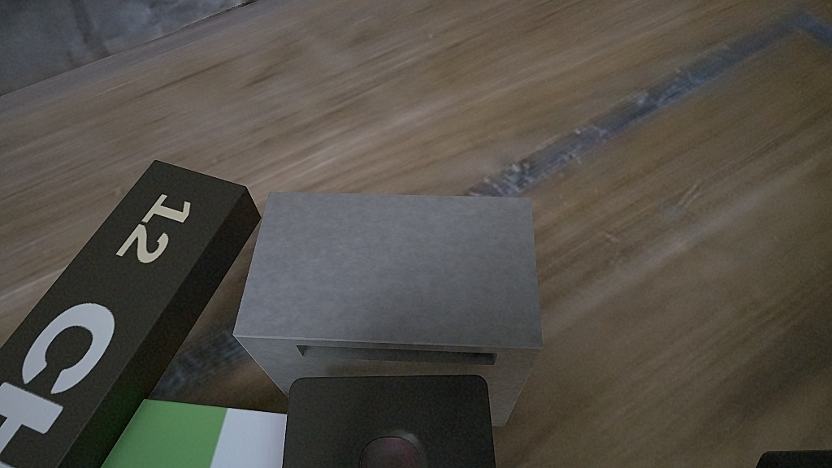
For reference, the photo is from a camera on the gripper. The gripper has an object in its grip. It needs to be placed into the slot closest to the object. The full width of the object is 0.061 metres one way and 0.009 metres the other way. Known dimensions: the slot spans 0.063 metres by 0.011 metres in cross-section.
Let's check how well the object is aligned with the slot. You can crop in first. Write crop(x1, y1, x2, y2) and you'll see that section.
crop(200, 98, 570, 468)
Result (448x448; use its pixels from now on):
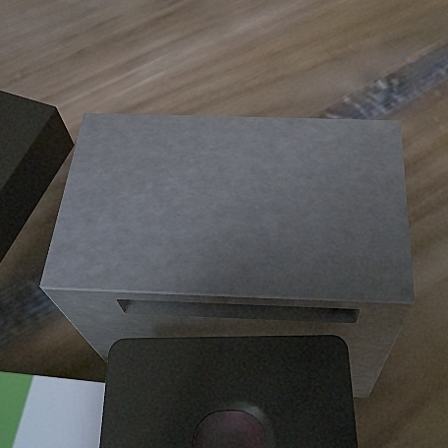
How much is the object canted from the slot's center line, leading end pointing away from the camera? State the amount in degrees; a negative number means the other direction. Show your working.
Leading end at [229, 340]
20 mm back along its center line: [229, 422]
If it were straight, that would be at [222, 421]
The difference has a component of 0.2 px further from the camera
At about 0.77 px/mm, that's 0.2 / 0.77 = 0.3 mm
Its tail end leans asin(0.3 / 20) = 1° that way, so its leading end points nearer to the camera
Answer: -1
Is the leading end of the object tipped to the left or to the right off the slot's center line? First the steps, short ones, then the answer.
Leading end at [229, 340]
20 mm back along its center line: [229, 422]
If it were straight, that would be at [222, 421]
The difference has a component of 6.8 px to the right
At about 4.07 px/mm, that's 6.8 / 4.07 = 1.7 mm
Its tail end leans asin(1.7 / 20) = 5° that way, so its leading end points to the left
Answer: Left
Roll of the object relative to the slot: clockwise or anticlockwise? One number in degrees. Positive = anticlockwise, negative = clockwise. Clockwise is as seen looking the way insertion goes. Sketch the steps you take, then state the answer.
Across its leading end, its midline runs from [115, 342] to [341, 338]
Matched to the slot, that would run from [117, 344] to [342, 336]
So it's rolled about 4° clockwise
Answer: -4
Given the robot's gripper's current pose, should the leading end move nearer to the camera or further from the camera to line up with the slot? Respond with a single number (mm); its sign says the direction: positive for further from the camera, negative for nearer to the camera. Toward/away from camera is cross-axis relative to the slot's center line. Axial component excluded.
-3.4
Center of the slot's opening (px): [238, 311]
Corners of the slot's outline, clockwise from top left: [115, 299], [360, 309], [356, 323], [124, 313]
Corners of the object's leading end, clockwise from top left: [112, 337], [343, 333], [338, 343], [118, 347]
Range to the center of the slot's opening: 17.1 cm
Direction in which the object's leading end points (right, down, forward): [-0.03, -0.85, 0.52]
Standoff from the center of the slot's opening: 6.9 mm
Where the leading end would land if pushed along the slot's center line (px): [231, 315]
